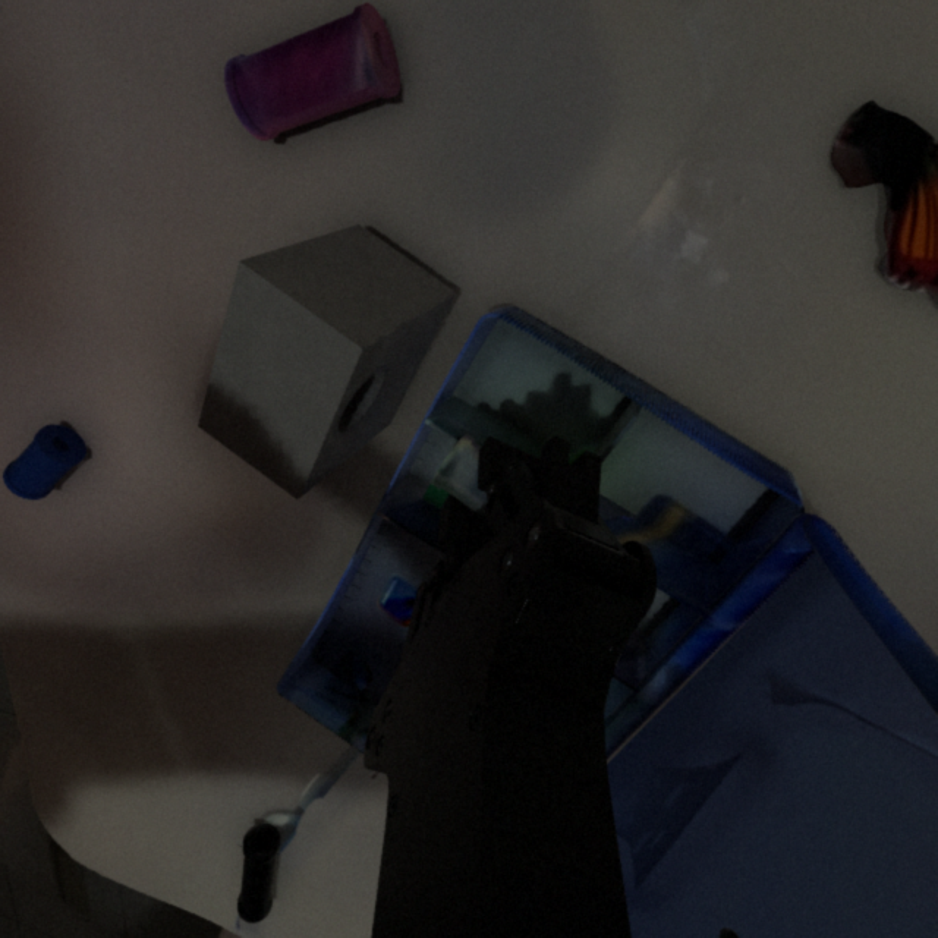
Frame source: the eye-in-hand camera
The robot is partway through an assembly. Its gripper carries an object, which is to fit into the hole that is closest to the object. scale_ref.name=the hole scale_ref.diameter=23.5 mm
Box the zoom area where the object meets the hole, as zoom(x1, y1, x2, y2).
zoom(290, 270, 520, 500)
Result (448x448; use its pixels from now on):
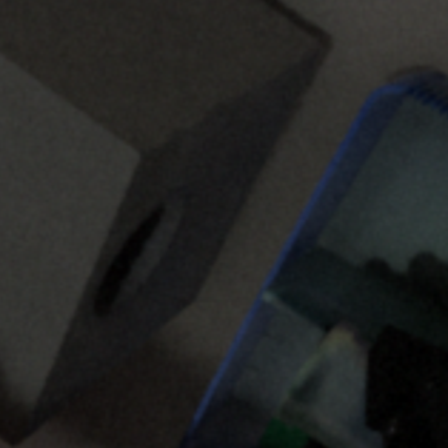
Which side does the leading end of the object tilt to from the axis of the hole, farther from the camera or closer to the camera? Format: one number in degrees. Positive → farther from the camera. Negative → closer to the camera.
-1
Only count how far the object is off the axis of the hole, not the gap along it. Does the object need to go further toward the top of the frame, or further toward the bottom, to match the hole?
Further toward the bottom
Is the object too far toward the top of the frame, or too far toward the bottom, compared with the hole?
Too far toward the top
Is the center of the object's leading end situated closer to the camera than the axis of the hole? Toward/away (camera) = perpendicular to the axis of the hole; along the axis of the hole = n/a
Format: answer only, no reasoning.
Yes
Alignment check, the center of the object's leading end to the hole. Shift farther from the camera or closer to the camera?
Farther
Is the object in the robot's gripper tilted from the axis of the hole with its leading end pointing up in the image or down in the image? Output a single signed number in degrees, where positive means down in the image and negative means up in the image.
1
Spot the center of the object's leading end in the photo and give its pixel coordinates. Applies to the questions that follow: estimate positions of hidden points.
(309, 367)
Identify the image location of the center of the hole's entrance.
(139, 257)
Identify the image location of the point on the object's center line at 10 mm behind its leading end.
(360, 403)
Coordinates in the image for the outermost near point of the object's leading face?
(304, 364)
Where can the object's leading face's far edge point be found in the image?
(313, 371)
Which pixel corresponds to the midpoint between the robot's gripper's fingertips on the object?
(386, 422)
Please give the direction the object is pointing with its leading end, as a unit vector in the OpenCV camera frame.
[-0.82, -0.57, 0.06]
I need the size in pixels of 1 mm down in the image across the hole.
6.1
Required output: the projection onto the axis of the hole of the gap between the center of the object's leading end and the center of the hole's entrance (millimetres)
33.6
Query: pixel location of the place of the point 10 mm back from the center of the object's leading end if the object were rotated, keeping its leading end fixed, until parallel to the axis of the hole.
(360, 404)
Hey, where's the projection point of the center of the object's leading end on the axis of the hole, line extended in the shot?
(305, 377)
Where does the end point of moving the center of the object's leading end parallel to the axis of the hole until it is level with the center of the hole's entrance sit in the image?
(140, 246)
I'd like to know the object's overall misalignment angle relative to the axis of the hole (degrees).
1
